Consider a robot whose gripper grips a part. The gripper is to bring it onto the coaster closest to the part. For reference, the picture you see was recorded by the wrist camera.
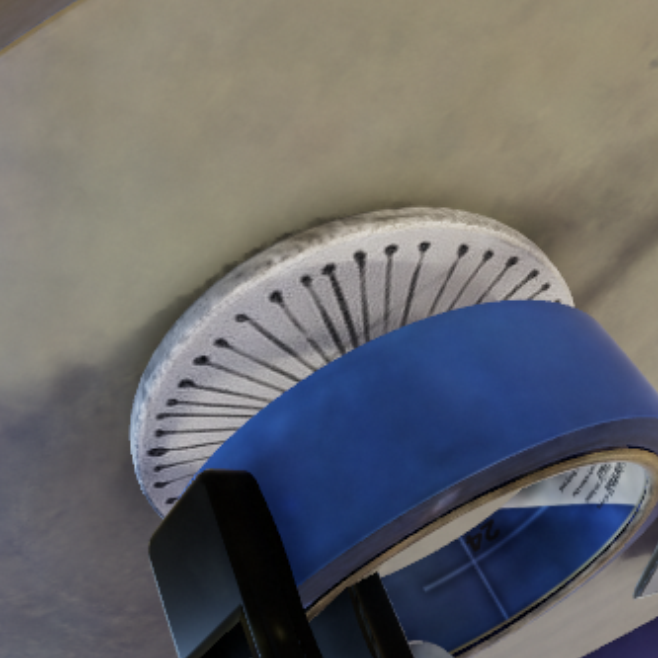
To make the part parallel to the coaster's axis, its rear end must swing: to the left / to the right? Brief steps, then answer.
Leading end at [409, 485]
20 mm back along its center line: [459, 574]
If it were straight, that would be at [451, 574]
The difference has a component of 8.1 px to the right
At about 5.68 px/mm, that's 8.1 / 5.68 = 1.4 mm
Its rear end leans asin(1.4 / 20) = 4° that way, so its leading end points to the left
Answer: Left
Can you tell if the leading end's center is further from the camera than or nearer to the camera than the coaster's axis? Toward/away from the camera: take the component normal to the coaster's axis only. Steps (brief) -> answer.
Leading end at [409, 485], coaster at [371, 424]
Gap along the axis ≈ 24.8 mm
Pushed straight on, it lands at [363, 392]
Its miss has a component of 32.2 px nearer to the camera
Scale that way ≈ 2.83 px/mm
Offset = 32.2 / 2.83 = 11.4 mm
Answer: Nearer
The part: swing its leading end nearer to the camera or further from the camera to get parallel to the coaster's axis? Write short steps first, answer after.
If it were straight, the part would be seen about 60° from end-on
It's seen about 65° from end-on
Its rear end leans 65 - 60 = 5° further from the camera, so its leading end points nearer to the camera
Answer: Further
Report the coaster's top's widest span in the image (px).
474
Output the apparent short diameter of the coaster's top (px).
290
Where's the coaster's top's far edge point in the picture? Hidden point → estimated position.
[419, 523]
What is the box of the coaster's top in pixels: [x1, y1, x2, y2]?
[133, 224, 577, 557]
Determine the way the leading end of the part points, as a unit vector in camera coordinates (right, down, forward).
[-0.41, -0.78, 0.47]
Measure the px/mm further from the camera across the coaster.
2.7
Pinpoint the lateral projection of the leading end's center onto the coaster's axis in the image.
[414, 515]
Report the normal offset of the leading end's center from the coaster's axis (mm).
11.5
